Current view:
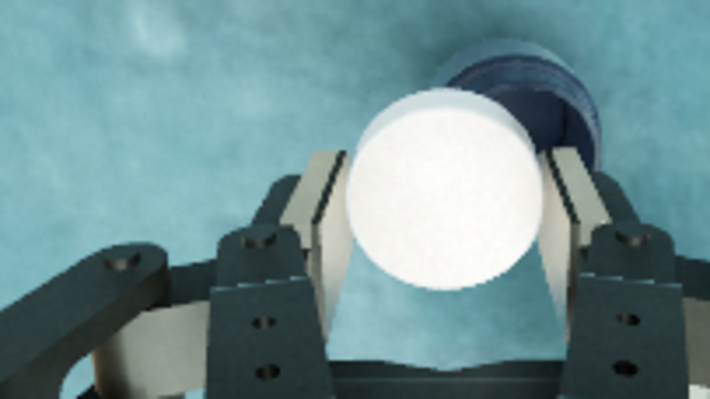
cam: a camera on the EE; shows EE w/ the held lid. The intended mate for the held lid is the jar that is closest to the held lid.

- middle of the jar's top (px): x=521, y=159
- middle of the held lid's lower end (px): x=445, y=178
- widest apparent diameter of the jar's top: 167 px
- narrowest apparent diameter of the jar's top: 152 px
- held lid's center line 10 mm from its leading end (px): x=445, y=198
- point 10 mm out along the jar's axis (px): x=529, y=176
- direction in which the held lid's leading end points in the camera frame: [0.00, -0.31, 0.95]
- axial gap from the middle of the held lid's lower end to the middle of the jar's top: 2.2 mm
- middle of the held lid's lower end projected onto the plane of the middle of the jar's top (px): x=444, y=174
